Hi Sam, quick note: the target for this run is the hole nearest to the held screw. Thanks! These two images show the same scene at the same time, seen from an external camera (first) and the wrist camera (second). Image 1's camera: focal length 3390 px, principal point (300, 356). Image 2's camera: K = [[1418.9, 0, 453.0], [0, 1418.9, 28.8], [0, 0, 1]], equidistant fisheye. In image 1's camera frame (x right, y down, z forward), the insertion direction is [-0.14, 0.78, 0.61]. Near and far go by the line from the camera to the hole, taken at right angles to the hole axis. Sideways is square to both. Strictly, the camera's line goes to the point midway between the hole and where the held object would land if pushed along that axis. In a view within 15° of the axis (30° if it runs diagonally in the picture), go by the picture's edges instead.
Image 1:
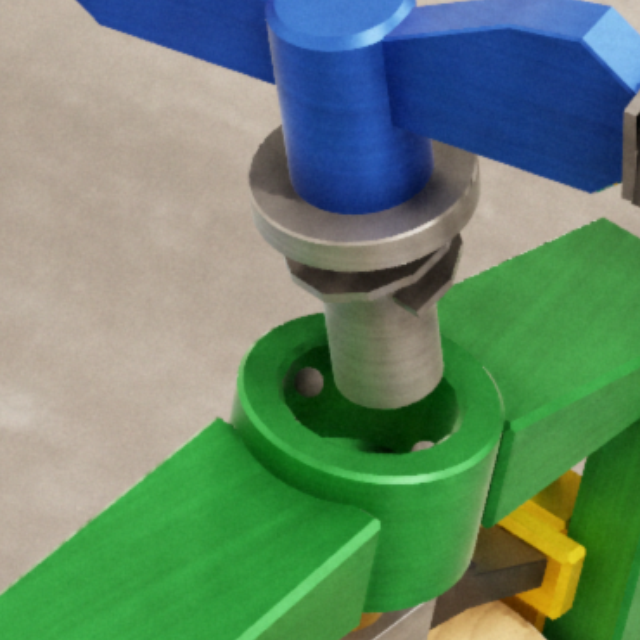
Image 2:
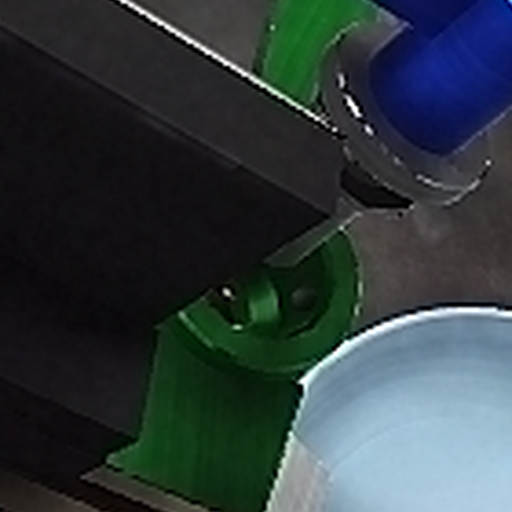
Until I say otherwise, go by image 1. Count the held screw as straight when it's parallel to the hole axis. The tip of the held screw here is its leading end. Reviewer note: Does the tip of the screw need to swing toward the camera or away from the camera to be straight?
The tip needs to swing 7° toward the camera.
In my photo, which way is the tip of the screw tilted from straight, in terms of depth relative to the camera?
Away from the camera
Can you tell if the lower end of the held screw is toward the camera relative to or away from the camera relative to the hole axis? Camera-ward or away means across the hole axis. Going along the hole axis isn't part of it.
toward
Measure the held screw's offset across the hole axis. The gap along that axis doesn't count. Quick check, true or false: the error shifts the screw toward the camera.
True
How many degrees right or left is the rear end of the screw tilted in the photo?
14° left.
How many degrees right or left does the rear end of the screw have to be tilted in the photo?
14° right.
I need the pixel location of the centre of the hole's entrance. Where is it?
(372, 392)
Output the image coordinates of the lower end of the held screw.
(389, 380)
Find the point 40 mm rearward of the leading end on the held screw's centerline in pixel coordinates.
(352, 94)
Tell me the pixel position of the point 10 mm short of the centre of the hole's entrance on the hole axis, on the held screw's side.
(386, 320)
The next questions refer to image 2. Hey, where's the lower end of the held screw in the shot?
(260, 232)
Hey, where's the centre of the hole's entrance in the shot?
(262, 262)
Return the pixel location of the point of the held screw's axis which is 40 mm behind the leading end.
(472, 55)
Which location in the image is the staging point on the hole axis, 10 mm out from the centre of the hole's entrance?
(297, 233)
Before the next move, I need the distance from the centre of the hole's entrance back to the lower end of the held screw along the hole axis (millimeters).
4.1 mm
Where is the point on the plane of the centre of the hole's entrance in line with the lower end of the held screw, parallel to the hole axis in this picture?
(246, 244)
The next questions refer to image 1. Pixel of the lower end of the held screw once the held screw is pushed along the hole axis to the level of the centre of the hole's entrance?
(383, 409)
